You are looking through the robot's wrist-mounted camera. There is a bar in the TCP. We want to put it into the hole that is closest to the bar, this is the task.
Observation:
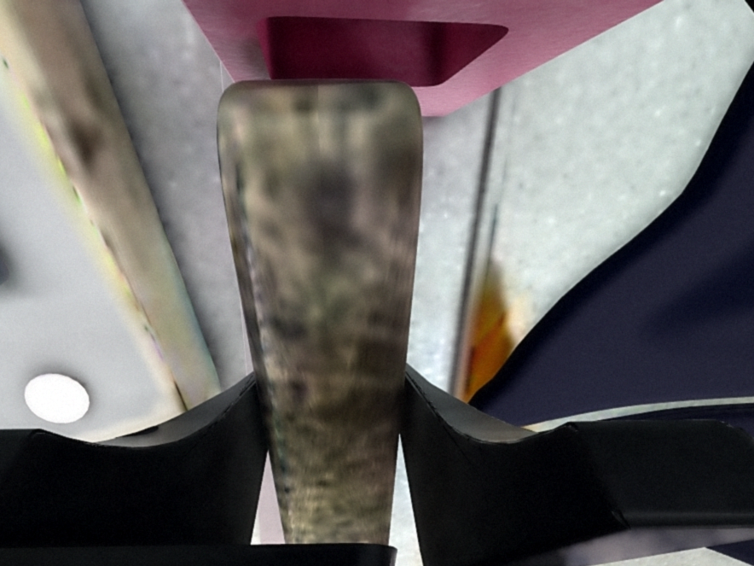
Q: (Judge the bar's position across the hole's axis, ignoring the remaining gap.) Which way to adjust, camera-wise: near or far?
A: Near.
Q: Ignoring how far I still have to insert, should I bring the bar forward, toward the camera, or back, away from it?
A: I should bring it forward.
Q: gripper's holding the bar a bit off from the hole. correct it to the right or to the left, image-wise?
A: to the right
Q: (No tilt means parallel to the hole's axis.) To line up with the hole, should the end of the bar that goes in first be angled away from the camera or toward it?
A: away
